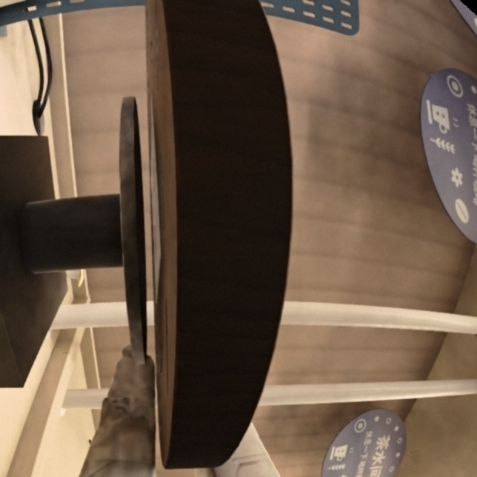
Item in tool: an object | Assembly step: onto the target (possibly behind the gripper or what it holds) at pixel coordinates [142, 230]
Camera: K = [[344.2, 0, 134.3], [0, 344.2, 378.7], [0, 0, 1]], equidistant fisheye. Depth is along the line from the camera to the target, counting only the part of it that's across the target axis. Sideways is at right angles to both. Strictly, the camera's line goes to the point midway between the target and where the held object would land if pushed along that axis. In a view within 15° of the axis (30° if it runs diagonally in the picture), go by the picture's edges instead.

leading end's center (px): (154, 209)
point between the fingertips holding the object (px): (167, 354)
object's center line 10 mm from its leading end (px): (190, 209)
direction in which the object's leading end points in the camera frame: [-1.00, 0.02, 0.04]
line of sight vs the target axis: 89°
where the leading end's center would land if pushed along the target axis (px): (141, 209)
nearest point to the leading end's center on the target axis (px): (155, 229)

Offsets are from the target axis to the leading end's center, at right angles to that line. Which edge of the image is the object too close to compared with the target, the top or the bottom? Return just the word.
top

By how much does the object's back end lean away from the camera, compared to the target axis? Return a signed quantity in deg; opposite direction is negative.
1
